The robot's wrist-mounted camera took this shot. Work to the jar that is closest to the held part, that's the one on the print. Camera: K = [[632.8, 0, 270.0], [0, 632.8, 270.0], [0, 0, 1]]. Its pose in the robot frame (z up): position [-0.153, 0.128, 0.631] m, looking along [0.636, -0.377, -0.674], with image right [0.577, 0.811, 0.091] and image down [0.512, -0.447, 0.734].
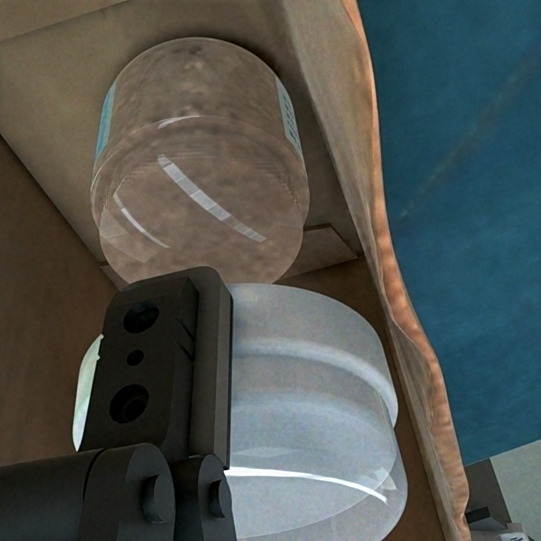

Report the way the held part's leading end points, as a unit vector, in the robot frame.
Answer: [-0.01, -0.02, -1.00]

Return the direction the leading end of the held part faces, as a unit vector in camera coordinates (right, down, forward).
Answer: [-0.11, -0.73, 0.67]

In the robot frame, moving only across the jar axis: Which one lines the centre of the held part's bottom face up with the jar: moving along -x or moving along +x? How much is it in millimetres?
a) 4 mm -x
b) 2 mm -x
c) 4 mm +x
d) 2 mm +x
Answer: d

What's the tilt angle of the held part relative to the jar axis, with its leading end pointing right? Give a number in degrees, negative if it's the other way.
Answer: -1

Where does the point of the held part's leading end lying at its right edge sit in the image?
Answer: (381, 371)

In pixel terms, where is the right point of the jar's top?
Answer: (303, 236)

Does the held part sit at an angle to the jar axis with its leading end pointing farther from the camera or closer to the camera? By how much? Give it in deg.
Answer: 0°

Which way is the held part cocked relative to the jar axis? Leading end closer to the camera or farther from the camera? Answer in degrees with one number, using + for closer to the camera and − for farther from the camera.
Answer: 0

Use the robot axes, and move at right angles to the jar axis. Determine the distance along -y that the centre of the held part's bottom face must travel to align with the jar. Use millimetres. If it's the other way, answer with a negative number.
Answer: 10

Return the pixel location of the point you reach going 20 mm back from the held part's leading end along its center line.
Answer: (241, 462)

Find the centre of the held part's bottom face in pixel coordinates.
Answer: (235, 382)

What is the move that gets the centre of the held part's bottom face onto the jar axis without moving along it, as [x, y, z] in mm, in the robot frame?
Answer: [1.9, -10.0, 0.0]

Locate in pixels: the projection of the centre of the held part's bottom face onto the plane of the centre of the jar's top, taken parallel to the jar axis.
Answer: (225, 221)

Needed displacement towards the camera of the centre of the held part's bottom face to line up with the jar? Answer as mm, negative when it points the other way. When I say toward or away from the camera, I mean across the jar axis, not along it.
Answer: -8

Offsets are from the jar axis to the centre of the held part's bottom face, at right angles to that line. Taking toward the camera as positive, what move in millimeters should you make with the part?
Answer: -8 mm

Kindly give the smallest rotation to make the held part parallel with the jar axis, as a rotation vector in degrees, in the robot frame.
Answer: [1, 0, 0]

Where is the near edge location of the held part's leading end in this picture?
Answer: (233, 282)

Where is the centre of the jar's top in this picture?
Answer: (203, 240)
